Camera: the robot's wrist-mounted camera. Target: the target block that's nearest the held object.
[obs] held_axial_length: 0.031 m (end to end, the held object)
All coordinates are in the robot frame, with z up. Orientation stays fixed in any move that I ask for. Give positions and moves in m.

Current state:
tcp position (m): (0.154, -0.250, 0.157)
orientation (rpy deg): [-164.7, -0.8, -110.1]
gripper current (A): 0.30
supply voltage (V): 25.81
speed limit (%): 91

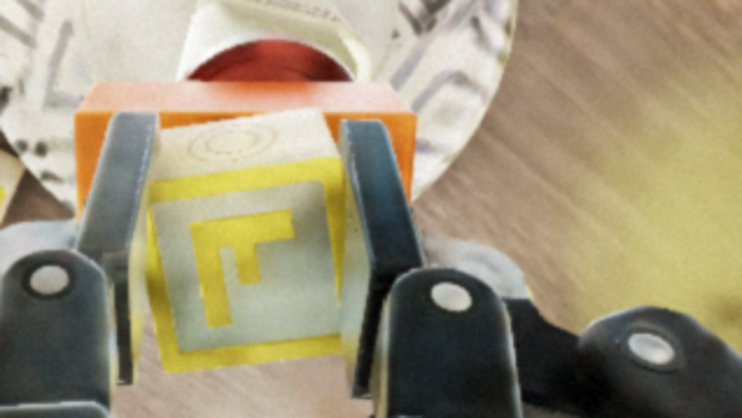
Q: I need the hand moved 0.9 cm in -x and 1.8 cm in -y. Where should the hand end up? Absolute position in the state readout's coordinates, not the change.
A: (0.145, -0.268, 0.157)
